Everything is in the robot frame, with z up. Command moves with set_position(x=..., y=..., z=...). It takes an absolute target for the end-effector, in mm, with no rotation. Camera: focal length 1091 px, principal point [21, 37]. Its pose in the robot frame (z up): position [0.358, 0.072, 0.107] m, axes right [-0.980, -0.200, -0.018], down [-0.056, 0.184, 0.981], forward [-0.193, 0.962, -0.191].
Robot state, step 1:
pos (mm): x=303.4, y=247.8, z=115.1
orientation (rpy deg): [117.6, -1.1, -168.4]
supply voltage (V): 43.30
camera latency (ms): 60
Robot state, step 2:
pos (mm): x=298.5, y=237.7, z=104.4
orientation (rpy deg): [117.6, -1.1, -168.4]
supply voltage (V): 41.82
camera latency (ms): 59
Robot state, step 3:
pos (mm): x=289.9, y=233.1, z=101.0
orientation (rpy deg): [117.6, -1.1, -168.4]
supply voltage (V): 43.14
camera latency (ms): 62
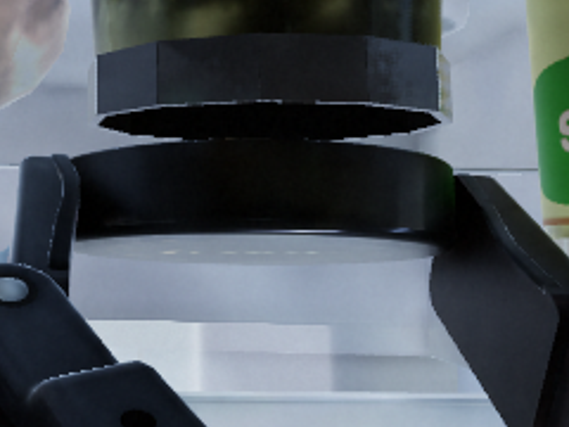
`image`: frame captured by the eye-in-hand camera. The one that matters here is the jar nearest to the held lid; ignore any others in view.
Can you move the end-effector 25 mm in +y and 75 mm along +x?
set_position(x=364.9, y=258.1, z=101.0)

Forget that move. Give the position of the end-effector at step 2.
x=298.5, y=237.7, z=104.4
